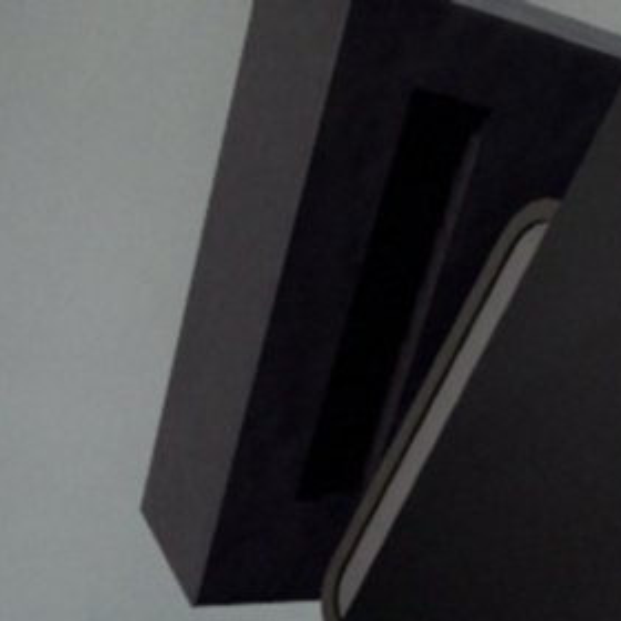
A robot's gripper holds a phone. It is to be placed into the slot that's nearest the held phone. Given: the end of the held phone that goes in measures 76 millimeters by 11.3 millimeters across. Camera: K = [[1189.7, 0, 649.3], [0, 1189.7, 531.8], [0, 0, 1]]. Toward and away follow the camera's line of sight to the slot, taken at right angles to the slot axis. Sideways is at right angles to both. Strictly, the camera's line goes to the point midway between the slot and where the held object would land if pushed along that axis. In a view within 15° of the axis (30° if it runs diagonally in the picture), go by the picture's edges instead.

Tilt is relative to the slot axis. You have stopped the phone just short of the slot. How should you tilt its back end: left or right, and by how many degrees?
Left, 4°

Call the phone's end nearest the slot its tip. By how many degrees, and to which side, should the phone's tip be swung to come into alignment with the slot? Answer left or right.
4 degrees, right

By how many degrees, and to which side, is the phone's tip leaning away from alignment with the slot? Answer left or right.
4 degrees, left

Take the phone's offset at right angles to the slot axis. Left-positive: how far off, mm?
4.4 mm

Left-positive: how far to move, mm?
-4.4 mm

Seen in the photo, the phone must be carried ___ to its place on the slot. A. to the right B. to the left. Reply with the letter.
A

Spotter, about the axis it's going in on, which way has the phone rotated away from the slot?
Clockwise

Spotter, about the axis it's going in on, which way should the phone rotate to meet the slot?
Counterclockwise

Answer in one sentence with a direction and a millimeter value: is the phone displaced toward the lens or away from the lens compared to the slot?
It is displaced 5.5 mm toward the lens.
